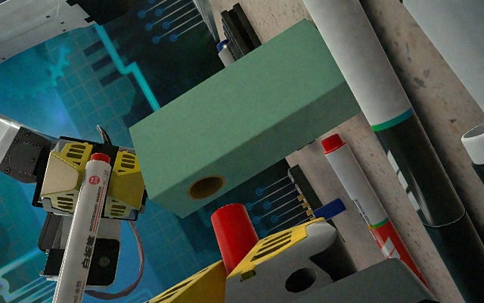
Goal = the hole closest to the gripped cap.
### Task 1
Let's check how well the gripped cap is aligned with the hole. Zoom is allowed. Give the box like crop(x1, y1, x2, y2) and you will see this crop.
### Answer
crop(140, 120, 300, 280)
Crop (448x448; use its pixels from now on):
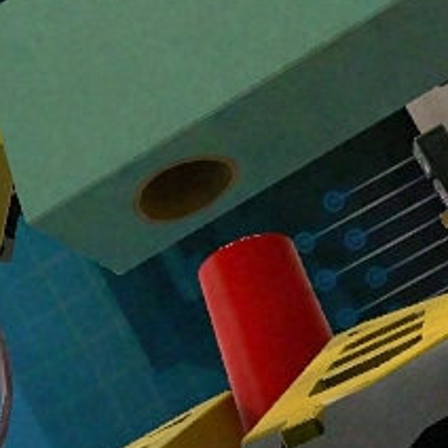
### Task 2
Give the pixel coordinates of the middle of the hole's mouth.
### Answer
[185, 190]
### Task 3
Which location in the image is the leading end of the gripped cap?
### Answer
[246, 260]
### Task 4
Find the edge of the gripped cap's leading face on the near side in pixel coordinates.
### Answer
[238, 239]
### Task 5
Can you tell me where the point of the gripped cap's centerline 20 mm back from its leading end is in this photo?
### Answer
[289, 382]
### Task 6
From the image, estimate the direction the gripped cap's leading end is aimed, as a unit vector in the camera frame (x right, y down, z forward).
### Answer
[-0.33, -0.75, 0.57]
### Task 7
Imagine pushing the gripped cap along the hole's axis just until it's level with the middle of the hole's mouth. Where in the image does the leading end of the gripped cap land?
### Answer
[198, 154]
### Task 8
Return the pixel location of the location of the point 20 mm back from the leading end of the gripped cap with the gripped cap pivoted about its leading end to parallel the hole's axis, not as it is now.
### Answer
[299, 378]
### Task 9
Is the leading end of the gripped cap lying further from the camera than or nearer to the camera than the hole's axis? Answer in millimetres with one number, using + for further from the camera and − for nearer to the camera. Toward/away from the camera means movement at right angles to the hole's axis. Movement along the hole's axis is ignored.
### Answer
-9
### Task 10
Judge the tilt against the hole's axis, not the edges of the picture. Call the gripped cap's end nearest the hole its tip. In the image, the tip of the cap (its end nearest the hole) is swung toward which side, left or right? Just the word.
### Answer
right
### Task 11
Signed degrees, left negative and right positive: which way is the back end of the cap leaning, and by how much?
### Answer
-4°
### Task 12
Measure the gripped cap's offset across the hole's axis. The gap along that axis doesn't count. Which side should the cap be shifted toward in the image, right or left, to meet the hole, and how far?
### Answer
Left, 5 mm
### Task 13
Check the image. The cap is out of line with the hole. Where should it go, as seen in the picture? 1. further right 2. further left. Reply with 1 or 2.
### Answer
2
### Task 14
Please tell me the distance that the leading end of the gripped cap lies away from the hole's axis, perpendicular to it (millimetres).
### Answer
10 mm
